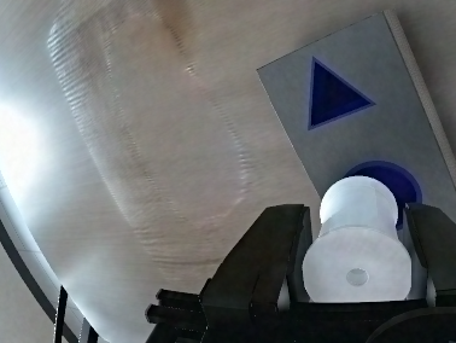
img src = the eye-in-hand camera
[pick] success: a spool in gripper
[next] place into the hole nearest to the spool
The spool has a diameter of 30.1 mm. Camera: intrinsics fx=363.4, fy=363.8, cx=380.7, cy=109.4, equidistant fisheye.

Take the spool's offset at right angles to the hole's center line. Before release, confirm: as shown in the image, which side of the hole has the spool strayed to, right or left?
Left

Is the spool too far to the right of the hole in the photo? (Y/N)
N

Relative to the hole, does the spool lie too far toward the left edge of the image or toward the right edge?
It lies too far toward the left edge.

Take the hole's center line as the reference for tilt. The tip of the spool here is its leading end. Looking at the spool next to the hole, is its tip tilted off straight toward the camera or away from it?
Its tip is tilted off away from the camera.

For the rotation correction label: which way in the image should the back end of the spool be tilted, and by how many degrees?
Left, 7°

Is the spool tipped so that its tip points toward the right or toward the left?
Its tip points toward the left.
